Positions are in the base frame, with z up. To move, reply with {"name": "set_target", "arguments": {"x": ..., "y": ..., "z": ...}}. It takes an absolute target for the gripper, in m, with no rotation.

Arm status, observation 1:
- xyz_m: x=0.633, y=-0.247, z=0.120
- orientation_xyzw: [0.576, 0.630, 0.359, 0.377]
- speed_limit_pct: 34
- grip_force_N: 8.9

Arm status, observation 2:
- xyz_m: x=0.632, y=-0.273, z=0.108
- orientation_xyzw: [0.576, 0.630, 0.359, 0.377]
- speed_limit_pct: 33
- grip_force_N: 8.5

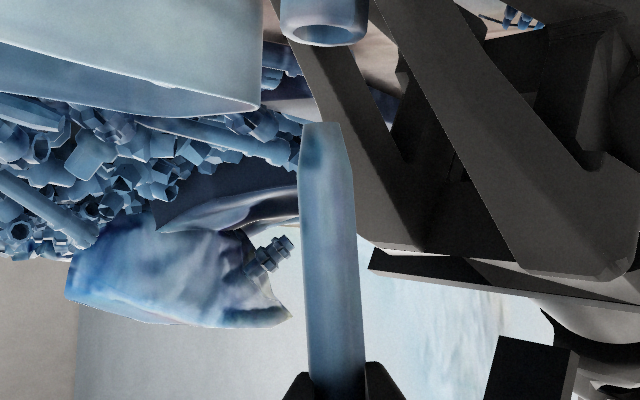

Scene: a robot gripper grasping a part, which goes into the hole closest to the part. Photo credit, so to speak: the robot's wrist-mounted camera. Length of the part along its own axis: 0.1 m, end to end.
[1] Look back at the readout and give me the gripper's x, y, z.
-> x=0.632, y=-0.273, z=0.108
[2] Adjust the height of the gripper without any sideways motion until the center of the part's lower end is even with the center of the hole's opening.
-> {"name": "set_target", "arguments": {"x": 0.632, "y": -0.273, "z": 0.094}}
